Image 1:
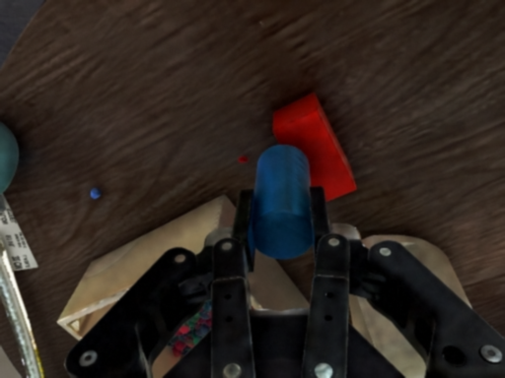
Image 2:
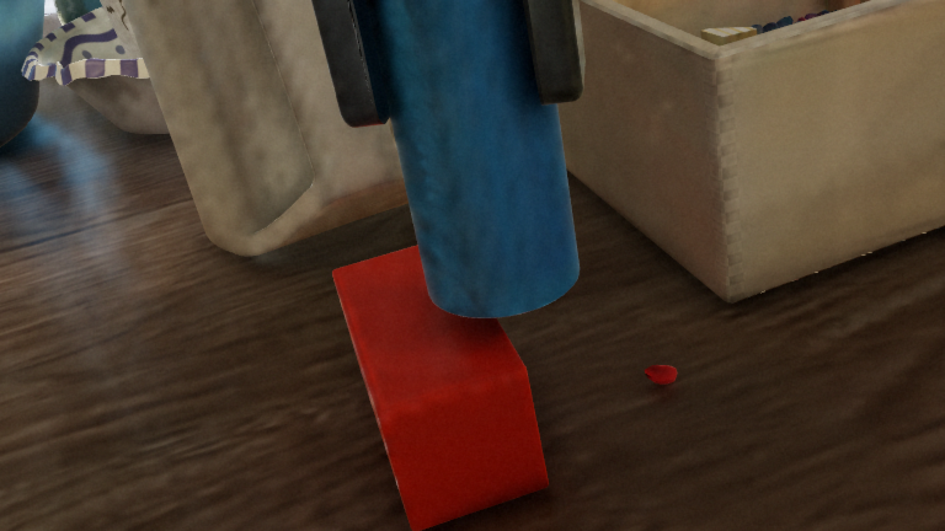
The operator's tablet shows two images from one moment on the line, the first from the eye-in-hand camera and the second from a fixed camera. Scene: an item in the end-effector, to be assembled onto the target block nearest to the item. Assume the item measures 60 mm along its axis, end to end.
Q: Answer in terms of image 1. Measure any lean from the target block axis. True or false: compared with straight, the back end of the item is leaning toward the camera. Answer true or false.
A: false
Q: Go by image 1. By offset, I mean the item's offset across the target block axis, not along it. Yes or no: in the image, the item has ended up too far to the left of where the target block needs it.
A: Yes
